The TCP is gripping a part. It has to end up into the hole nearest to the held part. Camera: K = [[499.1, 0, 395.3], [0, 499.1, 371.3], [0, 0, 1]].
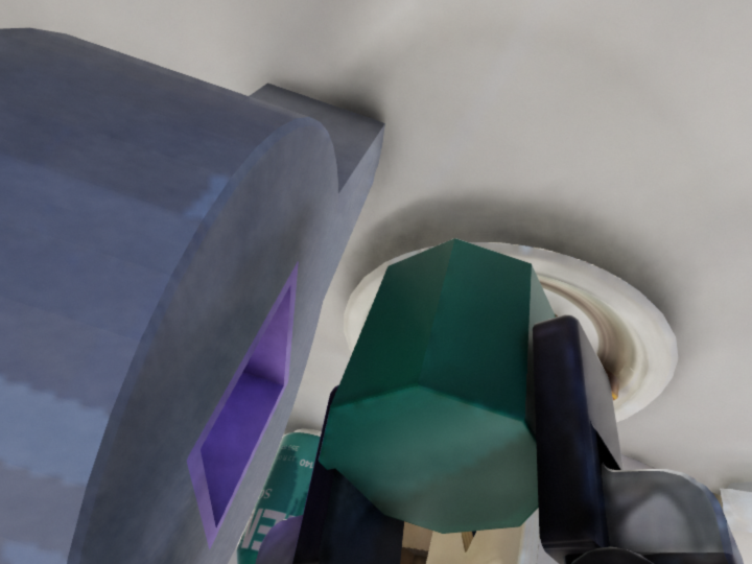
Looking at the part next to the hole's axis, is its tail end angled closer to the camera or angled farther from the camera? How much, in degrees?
closer, 0.6°
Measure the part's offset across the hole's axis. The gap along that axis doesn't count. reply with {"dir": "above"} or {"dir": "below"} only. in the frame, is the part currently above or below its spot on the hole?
{"dir": "above"}
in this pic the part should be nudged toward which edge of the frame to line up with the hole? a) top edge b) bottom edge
b
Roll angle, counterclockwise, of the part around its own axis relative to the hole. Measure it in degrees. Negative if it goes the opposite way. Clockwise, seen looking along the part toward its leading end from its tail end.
-5.7
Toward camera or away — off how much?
13.7 mm toward the camera.
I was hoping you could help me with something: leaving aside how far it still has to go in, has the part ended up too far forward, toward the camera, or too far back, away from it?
forward
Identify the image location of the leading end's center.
[355, 354]
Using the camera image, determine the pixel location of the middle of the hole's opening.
[252, 409]
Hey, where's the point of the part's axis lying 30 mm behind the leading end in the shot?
[504, 403]
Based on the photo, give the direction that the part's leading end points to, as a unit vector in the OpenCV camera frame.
[-0.95, -0.31, -0.02]
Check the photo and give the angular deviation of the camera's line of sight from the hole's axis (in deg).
78.0°
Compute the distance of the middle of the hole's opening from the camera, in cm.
11.2 cm
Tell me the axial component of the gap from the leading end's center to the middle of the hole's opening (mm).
18.0 mm
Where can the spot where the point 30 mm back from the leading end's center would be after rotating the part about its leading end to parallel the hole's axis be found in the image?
[504, 403]
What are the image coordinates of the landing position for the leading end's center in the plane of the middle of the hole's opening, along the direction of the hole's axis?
[265, 325]
